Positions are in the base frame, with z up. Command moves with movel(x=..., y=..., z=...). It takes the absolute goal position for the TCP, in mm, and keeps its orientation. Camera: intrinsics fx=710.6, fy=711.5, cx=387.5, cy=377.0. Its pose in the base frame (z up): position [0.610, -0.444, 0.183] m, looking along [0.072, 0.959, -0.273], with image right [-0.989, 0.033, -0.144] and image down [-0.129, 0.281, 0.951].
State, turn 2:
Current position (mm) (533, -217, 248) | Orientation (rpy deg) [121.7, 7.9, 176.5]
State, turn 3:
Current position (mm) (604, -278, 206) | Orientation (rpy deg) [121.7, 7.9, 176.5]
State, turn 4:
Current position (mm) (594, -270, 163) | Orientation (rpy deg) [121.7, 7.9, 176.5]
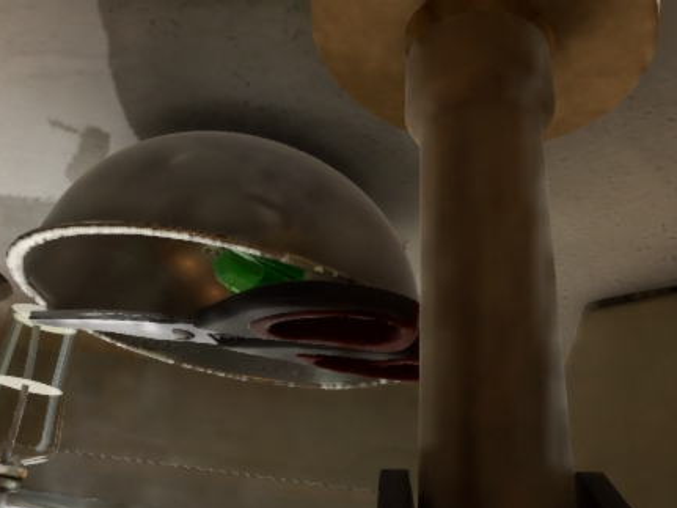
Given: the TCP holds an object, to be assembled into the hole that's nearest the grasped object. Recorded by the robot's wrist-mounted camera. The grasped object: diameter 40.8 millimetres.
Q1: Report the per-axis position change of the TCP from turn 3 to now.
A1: (-10, 8, -43)
